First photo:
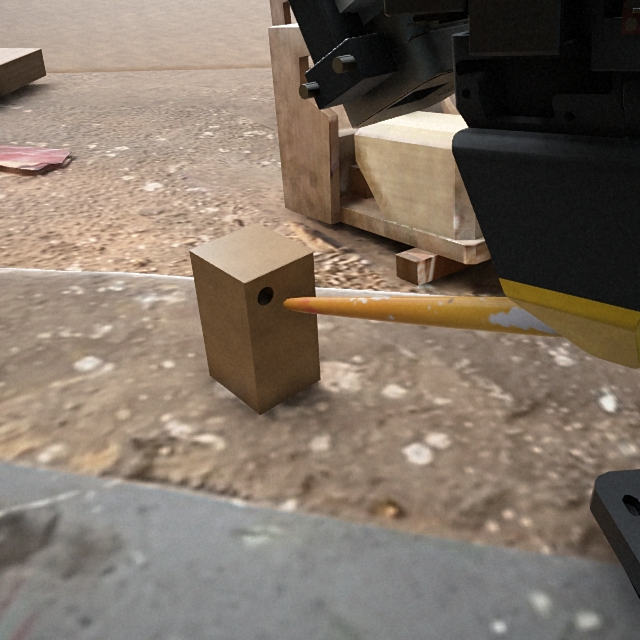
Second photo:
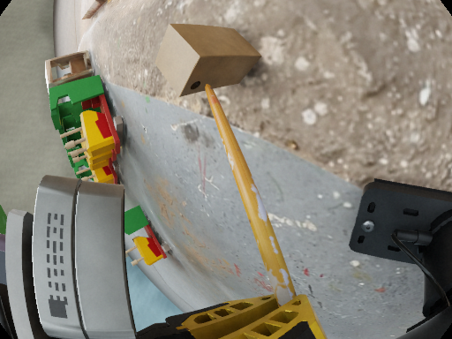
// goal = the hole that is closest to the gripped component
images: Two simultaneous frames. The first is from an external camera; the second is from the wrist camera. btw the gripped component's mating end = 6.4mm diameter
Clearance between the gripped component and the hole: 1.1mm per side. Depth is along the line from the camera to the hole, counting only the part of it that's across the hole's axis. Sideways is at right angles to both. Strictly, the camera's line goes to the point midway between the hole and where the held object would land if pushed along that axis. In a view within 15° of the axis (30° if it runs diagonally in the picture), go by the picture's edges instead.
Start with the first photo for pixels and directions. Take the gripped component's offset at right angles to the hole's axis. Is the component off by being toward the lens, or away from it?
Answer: Away from the lens, 6.6 mm.

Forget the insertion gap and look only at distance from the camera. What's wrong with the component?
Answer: Too far from the camera.

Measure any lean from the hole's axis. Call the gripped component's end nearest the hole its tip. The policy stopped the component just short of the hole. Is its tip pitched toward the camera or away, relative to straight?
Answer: Its tip is pitched away from the camera.

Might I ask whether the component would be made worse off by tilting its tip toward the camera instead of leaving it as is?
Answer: No

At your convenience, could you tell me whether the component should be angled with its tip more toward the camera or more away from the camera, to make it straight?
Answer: Toward

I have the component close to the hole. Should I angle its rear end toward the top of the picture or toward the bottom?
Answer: Bottom
